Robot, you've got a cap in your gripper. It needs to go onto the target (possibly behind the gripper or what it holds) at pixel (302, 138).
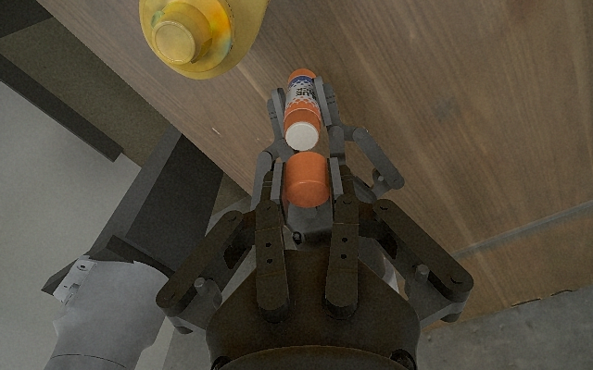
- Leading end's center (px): (306, 166)
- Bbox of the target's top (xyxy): [285, 123, 318, 151]
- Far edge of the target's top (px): (302, 151)
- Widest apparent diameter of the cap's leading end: 42 px
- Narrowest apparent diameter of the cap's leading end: 28 px
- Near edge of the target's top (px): (301, 123)
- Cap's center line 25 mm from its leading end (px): (307, 196)
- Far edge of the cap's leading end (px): (306, 179)
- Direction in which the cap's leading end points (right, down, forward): [0.00, -0.78, 0.63]
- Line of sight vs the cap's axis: 48°
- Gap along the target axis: 21.4 mm
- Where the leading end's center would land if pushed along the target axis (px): (306, 148)
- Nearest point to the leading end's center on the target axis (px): (302, 155)

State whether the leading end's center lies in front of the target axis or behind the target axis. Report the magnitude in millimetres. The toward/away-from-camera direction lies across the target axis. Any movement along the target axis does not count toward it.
Behind, 8.3 mm

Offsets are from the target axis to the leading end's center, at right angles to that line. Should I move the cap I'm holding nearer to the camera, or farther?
I should move it nearer.

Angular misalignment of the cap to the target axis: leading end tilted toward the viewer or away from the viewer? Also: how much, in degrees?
Toward, 11°
